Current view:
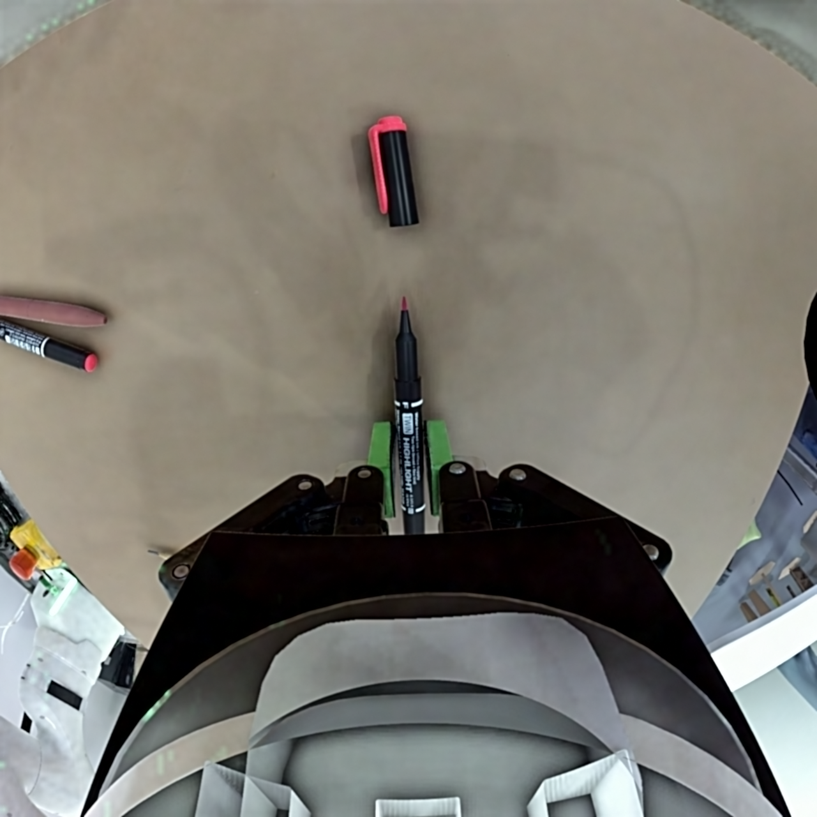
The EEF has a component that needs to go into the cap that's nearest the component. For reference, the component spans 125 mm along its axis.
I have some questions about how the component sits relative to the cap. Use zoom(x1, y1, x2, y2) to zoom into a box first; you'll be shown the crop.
zoom(320, 180, 490, 350)
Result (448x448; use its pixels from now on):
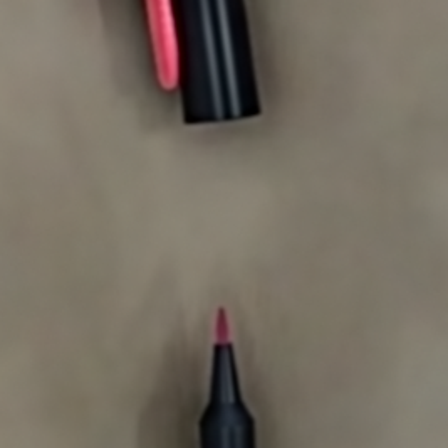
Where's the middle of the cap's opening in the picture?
x=222, y=119
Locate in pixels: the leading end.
x=221, y=307
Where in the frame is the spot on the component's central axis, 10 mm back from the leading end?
x=224, y=377
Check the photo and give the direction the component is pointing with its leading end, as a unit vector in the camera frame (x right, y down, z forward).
[-0.04, -0.92, -0.38]
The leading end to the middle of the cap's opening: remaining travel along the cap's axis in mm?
25.9 mm
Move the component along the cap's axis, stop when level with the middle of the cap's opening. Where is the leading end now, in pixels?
x=195, y=123
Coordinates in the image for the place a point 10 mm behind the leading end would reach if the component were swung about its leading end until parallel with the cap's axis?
x=230, y=374
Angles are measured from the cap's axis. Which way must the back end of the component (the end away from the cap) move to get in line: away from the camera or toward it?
Away from the camera
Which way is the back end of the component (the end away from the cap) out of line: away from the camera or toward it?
Toward it
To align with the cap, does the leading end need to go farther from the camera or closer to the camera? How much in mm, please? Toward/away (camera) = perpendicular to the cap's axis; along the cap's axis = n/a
Can't tell exactly from this view: somewhere between 11.0 mm closer and 4.0 mm farther. I'd look again from closer, or from another side.
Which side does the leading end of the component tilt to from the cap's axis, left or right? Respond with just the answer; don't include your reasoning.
right
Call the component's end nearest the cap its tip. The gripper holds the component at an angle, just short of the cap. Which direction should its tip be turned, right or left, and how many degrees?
Left, 5.2 degrees
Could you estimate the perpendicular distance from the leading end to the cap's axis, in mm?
4.2
